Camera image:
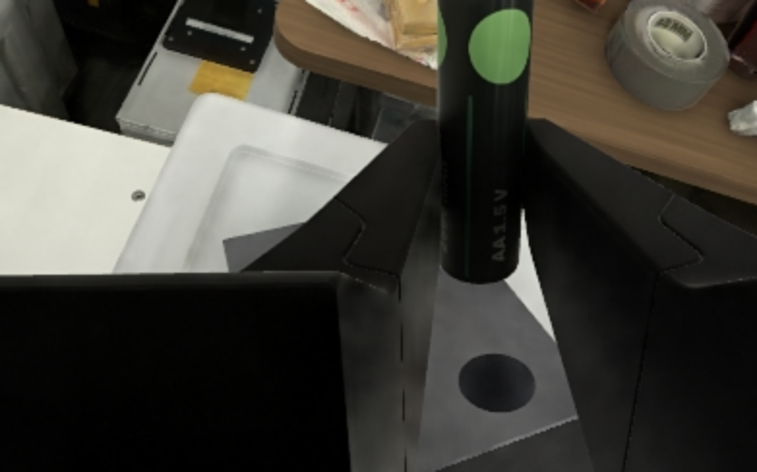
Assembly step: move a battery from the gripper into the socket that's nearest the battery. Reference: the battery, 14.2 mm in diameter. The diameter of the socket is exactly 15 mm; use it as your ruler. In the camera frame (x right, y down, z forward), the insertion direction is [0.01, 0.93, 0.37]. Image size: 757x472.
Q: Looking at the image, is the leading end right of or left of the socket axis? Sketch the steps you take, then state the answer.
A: Leading end at (477,261), socket at (496,381)
Gap along the axis ≈ 30.4 mm
Pushed straight in, it lands at (474,394)
Its miss has a component of 21.6 px left
Scale that way ≈ 5.23 px/mm
Offset = 21.6 / 5.23 = 4.1 mm
Final answer: left
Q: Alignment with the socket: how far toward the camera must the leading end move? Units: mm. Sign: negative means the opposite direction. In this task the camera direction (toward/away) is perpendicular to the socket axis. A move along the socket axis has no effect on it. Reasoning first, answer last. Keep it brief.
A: Leading end at (477,261), socket at (496,381)
Gap along the axis ≈ 30.4 mm
Pushed straight in, it lands at (474,394)
Its miss has a component of 14.6 px toward the camera
Scale that way ≈ 4.03 px/mm
Offset = 14.6 / 4.03 = 3.6 mm
Final answer: -3.6
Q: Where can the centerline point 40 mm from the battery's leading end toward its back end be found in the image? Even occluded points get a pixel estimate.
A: (483,39)
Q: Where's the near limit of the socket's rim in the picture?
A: (496,412)
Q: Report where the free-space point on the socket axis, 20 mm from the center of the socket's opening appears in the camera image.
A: (499,297)
